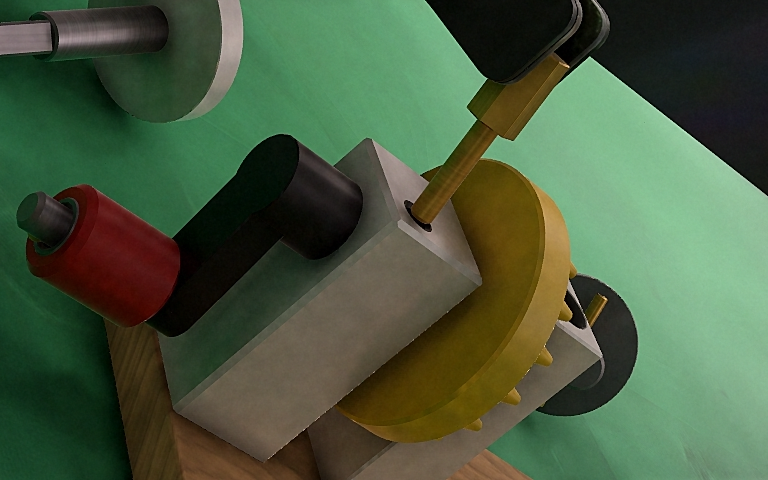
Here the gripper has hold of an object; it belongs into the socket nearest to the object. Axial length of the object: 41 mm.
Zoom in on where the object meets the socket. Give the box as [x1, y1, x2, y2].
[380, 100, 550, 270]
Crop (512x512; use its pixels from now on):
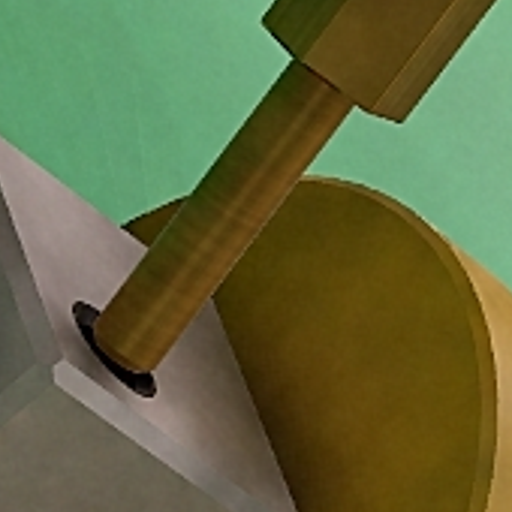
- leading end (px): (116, 356)
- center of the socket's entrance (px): (114, 349)
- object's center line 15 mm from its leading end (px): (255, 173)
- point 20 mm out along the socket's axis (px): (342, 156)
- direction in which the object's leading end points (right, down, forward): [-0.59, 0.78, 0.21]
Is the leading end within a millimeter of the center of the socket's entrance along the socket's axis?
yes
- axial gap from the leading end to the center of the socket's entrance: 0.9 mm
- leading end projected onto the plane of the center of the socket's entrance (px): (106, 365)
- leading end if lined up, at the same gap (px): (124, 341)
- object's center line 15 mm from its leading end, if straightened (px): (288, 211)
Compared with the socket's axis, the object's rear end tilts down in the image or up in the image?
up
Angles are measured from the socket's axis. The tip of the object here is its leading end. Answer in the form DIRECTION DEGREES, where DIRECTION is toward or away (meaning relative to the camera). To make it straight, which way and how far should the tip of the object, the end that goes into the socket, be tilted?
away 5
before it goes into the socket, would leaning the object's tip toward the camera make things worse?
yes
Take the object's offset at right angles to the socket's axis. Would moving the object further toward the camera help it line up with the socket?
No
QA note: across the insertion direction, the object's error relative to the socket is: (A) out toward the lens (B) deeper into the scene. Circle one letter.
A
